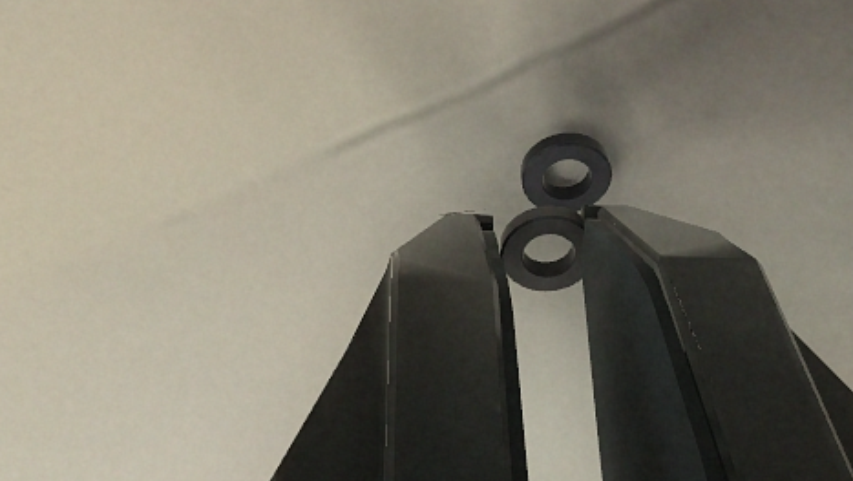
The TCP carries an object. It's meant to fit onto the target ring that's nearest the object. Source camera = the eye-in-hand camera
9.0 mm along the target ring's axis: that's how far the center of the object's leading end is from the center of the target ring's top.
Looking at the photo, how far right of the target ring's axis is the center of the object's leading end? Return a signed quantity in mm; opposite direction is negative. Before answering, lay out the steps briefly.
Leading end at [547, 242], target ring at [566, 180]
Gap along the axis ≈ 9.0 mm
Pushed straight on, it lands at [538, 185]
Its miss has a component of 28.7 px left
Scale that way ≈ 9.6 px/mm
Offset = 28.7 / 9.6 = 3.0 mm
Answer: -3.0
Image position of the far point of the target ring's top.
[572, 214]
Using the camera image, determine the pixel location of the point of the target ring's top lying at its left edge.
[521, 187]
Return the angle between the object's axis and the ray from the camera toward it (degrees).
38°
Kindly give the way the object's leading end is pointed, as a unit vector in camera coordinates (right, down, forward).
[-0.02, -0.66, 0.75]
